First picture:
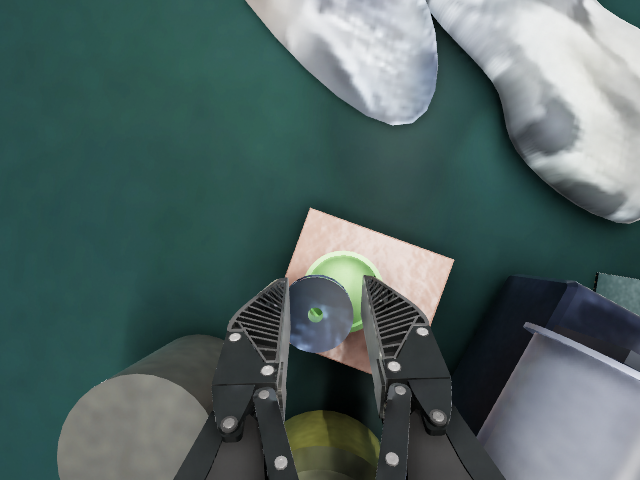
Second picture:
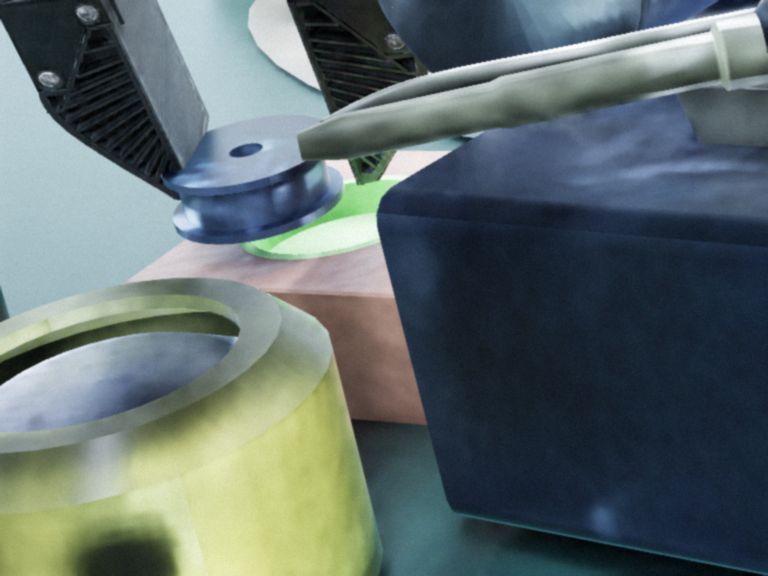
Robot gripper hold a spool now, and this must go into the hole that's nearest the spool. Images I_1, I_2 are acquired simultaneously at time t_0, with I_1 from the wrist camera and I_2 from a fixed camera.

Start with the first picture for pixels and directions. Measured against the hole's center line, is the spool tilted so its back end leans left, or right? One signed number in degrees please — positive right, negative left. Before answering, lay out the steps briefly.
Leading end at (316, 309)
10 mm back along its center line: (315, 313)
If it were straight, that would be at (315, 312)
The difference has a component of 0.3 px right
At about 1.84 px/mm, that's 0.3 / 1.84 = 0.2 mm
Its back end leans asin(0.2 / 10) = 1° that way, so its leading end points left
Answer: 1
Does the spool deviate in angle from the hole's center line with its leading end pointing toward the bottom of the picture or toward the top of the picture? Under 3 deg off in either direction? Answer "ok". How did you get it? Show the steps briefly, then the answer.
Leading end at (316, 309)
10 mm back along its center line: (315, 313)
If it were straight, that would be at (315, 312)
The difference has a component of 0.7 px toward the bottom of the picture
At about 1.84 px/mm, that's 0.7 / 1.84 = 0.4 mm
Its back end leans asin(0.4 / 10) = 2° that way, so its leading end points toward the top of the picture
Answer: ok
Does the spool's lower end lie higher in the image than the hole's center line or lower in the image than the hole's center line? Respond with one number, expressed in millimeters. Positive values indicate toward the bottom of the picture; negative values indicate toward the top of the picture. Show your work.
Leading end at (316, 309), hole at (342, 291)
Gap along the axis ≈ 8.4 mm
Pushed straight in, it lands at (316, 307)
Its miss has a component of 15.4 px toward the bottom of the picture
Scale that way ≈ 1.69 px/mm
Offset = 15.4 / 1.69 = 9.1 mm
Answer: 9.1
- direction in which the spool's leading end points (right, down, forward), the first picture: [0.02, -0.02, 1.00]
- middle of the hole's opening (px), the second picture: (339, 216)
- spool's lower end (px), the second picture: (259, 206)
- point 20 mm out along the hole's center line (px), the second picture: (320, 137)
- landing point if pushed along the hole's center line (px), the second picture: (268, 239)
